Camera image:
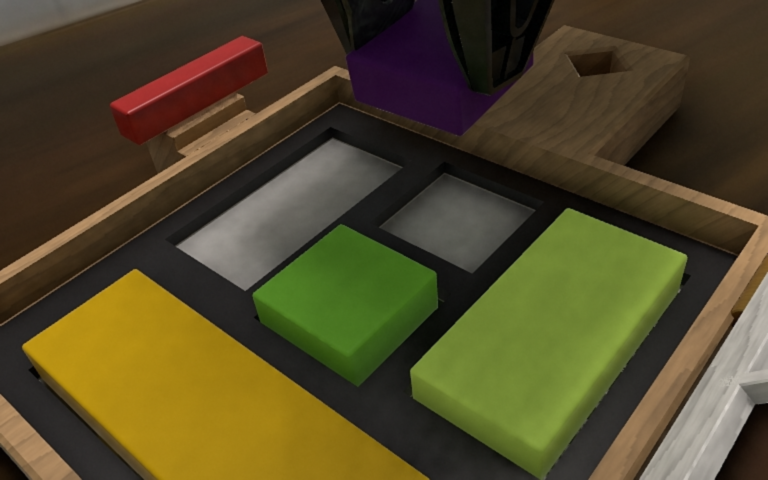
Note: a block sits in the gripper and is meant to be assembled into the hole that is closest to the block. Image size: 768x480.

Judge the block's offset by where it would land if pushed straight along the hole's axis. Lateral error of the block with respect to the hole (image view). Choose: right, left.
Left

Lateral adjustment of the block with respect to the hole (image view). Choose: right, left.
Right

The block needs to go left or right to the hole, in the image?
Right

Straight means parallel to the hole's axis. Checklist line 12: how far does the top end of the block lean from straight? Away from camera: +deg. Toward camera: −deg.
-4°

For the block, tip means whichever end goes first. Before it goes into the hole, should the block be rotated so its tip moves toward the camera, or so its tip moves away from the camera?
It should be rotated so its tip moves toward the camera.

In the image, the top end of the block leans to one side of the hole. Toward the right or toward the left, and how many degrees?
Toward the left, 4°

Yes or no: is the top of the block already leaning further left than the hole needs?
yes

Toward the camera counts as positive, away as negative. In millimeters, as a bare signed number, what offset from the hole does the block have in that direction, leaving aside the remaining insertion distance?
-2

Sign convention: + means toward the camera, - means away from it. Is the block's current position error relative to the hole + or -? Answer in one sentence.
The error is -.

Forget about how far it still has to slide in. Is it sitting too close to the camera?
No
